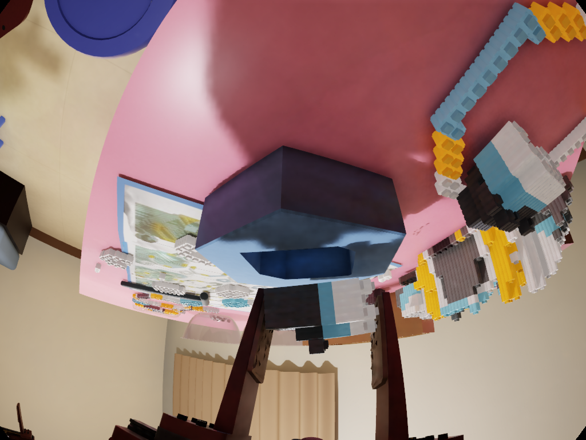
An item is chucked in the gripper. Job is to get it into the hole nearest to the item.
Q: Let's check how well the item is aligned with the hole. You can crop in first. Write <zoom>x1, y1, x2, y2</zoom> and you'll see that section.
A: <zoom>180, 190, 430, 440</zoom>
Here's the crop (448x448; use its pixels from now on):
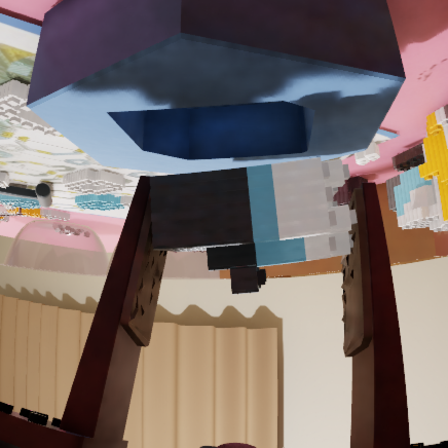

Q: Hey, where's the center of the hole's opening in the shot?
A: [220, 136]

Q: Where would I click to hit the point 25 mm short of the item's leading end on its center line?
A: [263, 272]

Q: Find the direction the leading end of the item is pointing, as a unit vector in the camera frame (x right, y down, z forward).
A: [-0.07, -0.89, 0.45]

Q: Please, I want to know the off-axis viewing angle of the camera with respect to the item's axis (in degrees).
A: 80 deg

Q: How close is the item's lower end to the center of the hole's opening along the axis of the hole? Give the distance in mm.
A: 10.5 mm

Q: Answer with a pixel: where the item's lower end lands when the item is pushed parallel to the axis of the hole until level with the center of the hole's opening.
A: [252, 143]

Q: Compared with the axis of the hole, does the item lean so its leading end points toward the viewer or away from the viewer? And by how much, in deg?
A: toward, 3 deg

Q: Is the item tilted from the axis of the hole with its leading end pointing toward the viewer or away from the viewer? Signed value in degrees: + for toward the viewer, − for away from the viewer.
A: +3

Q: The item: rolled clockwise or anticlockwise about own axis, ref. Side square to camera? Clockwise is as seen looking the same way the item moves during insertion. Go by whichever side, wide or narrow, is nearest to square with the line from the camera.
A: anticlockwise

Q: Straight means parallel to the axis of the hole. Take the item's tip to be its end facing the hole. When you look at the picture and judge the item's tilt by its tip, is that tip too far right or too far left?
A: The tip is too far left.

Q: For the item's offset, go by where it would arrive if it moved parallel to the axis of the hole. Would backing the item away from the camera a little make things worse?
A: Yes

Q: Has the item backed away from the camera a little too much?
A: Yes
